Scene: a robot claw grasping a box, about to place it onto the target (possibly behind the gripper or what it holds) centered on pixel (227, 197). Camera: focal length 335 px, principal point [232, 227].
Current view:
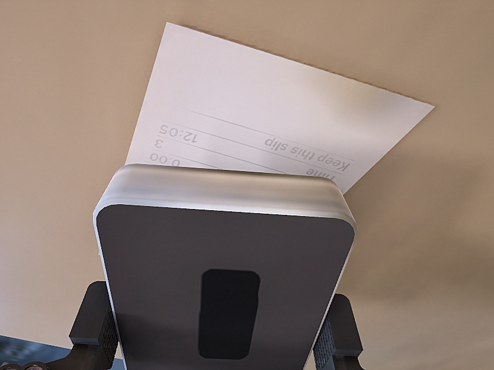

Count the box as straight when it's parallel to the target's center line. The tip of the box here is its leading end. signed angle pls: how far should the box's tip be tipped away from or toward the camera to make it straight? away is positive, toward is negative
-8.7°
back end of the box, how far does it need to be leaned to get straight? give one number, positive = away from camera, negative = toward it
+8.7°
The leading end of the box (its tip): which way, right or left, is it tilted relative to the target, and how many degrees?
Left, 1.6°
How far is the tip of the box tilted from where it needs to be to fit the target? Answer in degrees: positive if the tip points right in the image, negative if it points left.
-1.6°
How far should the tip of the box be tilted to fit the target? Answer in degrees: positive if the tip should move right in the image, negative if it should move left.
+1.6°
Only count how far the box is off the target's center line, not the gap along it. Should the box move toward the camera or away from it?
toward
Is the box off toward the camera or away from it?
away
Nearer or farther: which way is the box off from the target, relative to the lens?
Farther
